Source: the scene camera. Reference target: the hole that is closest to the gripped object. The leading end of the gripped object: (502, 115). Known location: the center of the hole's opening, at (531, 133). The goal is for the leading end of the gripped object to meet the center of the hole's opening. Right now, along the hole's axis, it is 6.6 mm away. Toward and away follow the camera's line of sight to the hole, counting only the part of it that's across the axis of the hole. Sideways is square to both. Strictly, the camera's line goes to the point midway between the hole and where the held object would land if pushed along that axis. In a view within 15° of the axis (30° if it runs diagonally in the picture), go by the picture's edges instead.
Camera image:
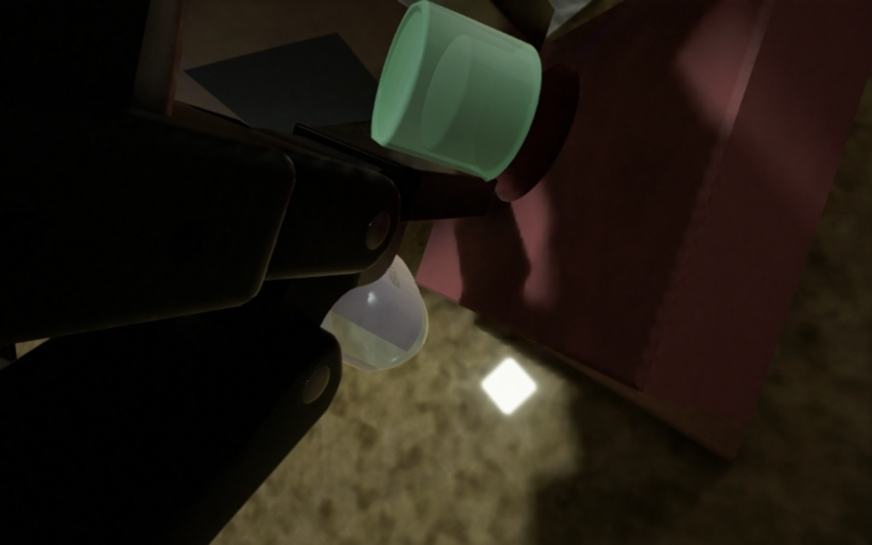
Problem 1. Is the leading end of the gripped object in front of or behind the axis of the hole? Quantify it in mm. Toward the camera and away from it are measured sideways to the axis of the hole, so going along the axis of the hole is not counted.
0 mm
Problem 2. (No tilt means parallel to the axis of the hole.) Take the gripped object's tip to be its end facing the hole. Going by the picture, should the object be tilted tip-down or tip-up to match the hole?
tip-down
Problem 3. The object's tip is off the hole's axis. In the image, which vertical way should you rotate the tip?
Down
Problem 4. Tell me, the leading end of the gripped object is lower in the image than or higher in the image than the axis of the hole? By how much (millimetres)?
Higher, 1 mm
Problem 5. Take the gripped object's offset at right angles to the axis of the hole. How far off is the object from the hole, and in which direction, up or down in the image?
1 mm up
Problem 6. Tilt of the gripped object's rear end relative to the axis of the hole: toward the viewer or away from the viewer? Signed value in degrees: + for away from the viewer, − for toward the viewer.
-3
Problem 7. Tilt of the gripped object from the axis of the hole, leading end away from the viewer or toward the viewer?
Away
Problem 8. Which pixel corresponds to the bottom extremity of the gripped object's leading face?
(477, 180)
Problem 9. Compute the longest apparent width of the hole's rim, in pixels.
152 px
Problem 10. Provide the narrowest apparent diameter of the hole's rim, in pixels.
60 px
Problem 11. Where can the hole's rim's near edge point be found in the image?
(561, 147)
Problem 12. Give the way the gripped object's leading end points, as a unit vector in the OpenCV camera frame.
[0.91, 0.20, 0.37]
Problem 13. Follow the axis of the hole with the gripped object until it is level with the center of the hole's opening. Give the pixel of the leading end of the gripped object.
(533, 130)
